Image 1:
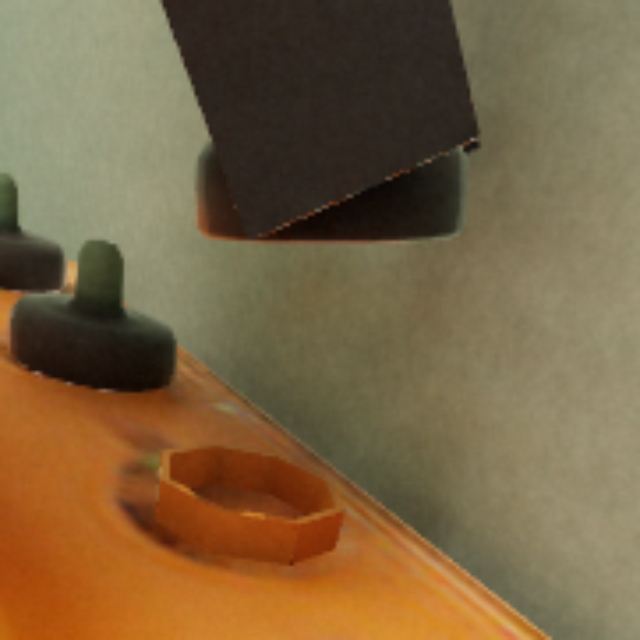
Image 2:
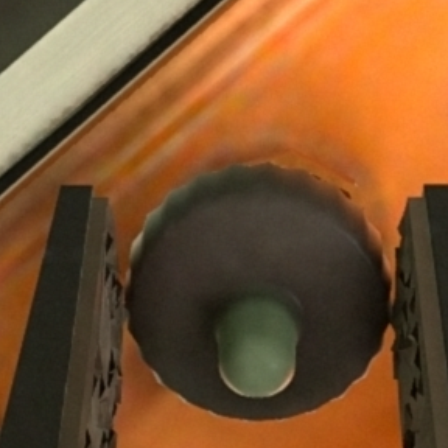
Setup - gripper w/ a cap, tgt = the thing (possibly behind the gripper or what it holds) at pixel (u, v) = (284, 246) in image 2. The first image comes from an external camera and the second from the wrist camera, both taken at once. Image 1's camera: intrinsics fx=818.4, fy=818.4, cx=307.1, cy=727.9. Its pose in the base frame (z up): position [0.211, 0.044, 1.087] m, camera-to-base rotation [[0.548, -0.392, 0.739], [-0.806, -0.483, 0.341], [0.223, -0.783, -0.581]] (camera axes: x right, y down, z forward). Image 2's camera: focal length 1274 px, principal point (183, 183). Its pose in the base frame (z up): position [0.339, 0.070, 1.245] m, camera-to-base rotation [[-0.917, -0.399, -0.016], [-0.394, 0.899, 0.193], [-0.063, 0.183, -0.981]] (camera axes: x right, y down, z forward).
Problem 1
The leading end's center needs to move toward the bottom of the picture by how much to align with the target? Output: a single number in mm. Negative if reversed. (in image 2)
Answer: 3.4

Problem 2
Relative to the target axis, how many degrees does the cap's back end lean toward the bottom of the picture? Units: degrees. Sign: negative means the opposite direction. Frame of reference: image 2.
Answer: 13
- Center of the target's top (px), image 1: (252, 480)
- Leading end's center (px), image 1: (330, 234)
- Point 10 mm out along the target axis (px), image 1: (264, 415)
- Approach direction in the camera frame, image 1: [-0.22, 0.78, 0.58]
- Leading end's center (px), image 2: (257, 279)
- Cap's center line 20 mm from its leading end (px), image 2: (256, 356)
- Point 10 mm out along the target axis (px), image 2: (284, 260)
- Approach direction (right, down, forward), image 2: [0.06, -0.18, 0.98]
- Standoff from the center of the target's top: 34.4 mm
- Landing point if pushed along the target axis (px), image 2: (259, 225)
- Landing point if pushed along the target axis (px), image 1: (279, 478)

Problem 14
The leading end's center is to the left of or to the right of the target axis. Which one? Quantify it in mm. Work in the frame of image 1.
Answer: Right, 4.0 mm

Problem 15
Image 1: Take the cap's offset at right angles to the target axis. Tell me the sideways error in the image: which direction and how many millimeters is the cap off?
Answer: Right, 4.0 mm
